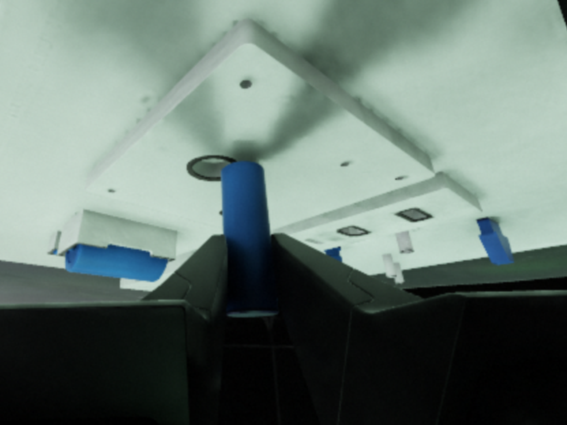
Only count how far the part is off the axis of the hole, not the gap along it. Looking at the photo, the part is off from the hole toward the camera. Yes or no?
Yes
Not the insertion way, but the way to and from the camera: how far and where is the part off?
9.6 mm too close to the camera
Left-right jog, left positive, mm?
11.1 mm
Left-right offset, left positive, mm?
-11.1 mm
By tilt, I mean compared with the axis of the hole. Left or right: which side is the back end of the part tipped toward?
Right
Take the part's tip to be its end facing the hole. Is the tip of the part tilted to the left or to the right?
The tip is tilted to the left.
